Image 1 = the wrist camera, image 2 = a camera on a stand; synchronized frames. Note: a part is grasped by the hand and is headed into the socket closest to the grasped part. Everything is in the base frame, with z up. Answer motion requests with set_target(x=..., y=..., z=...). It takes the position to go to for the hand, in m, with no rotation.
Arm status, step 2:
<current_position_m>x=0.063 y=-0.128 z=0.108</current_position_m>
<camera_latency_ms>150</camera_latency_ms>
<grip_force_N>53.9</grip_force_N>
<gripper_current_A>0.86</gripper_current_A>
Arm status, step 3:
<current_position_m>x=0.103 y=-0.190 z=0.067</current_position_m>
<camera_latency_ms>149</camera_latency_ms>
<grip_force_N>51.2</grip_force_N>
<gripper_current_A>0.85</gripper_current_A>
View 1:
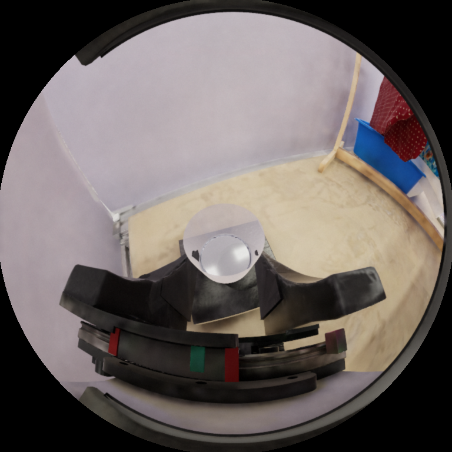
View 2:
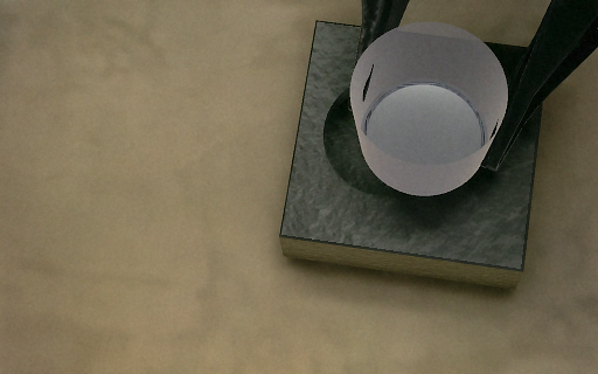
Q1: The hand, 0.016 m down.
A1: set_target(x=0.103, y=-0.190, z=0.051)
